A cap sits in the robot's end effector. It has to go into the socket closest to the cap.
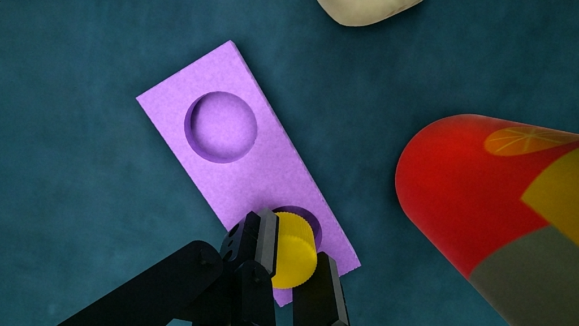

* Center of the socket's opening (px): (289,236)
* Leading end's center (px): (282,237)
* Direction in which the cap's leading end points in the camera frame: [-0.04, -0.40, 0.91]
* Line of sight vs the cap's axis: 37°
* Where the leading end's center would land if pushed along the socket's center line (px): (282,234)
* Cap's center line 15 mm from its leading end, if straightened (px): (283,254)

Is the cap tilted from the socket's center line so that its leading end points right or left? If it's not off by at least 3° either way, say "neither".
neither

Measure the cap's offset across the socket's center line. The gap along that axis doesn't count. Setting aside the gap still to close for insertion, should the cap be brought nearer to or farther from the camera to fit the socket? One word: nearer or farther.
farther

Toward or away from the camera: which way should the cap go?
Away from the camera

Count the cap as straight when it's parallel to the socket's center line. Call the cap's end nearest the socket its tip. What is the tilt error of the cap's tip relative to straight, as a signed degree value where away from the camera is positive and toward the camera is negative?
-9°
